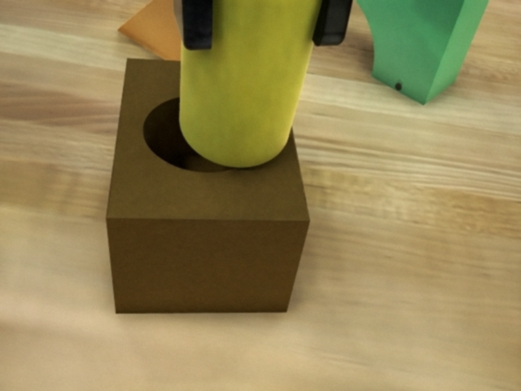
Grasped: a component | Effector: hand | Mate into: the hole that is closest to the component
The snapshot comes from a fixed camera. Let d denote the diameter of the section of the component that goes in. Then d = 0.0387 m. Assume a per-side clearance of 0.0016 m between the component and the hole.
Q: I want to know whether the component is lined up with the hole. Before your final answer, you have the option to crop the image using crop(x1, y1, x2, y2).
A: crop(30, 0, 340, 310)
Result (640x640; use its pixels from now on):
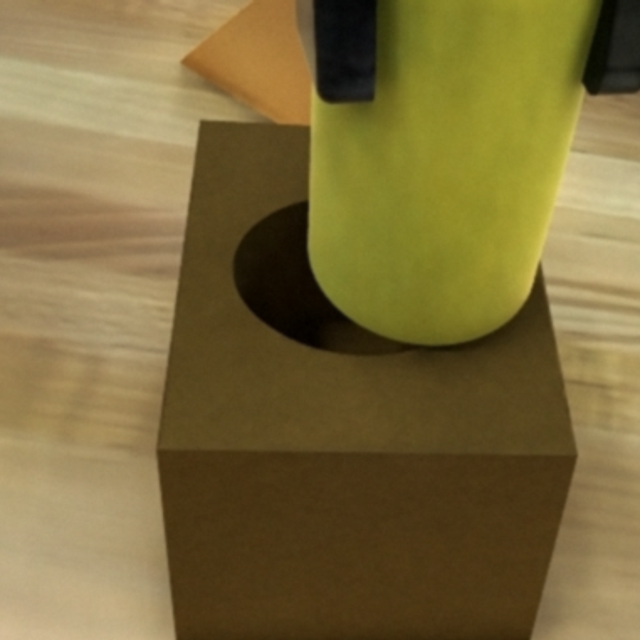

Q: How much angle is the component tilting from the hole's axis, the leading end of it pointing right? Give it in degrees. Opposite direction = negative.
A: -2

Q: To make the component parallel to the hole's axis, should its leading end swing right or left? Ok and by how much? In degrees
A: right, 2 degrees

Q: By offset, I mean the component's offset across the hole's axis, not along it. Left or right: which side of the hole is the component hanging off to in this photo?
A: right

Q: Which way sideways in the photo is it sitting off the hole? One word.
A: right

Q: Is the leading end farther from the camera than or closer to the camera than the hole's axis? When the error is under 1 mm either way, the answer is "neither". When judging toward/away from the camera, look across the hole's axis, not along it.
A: neither

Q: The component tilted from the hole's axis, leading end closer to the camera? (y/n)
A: no

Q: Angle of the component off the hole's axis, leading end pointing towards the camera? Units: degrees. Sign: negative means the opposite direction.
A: -11

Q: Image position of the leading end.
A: [423, 252]

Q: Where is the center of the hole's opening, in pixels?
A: [357, 270]

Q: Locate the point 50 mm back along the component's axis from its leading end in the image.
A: [464, 4]

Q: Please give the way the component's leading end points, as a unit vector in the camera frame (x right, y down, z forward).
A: [-0.14, 0.55, 0.82]

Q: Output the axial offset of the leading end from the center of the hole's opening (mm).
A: 5.3 mm

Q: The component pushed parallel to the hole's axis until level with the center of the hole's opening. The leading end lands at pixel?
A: [420, 277]

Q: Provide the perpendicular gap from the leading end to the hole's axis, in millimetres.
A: 10.7 mm
